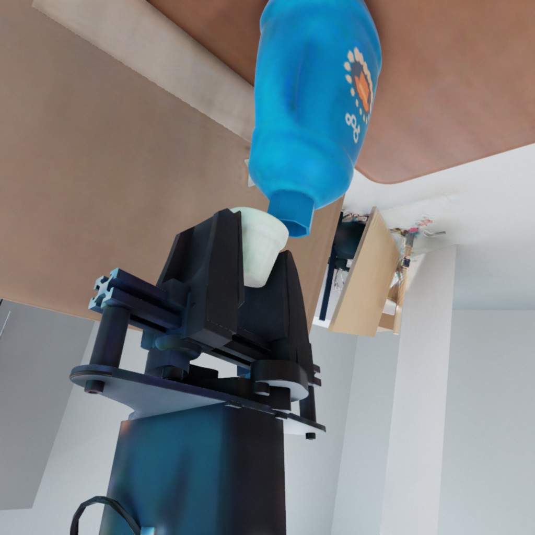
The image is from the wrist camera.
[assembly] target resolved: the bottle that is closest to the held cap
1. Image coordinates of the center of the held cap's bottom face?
[258, 223]
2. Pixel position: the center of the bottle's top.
[287, 228]
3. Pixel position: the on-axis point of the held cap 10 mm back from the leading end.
[250, 245]
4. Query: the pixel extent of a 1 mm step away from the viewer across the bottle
0.9
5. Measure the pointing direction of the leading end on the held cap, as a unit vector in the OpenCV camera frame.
[0.31, -0.90, 0.30]
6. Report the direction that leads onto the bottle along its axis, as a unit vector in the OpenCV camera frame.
[0.20, -0.94, 0.27]
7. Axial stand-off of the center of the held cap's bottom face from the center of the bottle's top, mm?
5.7 mm
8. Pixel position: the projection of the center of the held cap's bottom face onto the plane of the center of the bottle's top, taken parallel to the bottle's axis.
[261, 210]
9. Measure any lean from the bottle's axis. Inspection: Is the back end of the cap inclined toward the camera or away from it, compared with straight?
The back end is inclined 2° toward the camera.
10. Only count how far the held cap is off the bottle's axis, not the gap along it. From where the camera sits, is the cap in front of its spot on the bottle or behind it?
in front
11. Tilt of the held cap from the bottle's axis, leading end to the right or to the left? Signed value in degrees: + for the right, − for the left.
6
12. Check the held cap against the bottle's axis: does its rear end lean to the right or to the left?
left
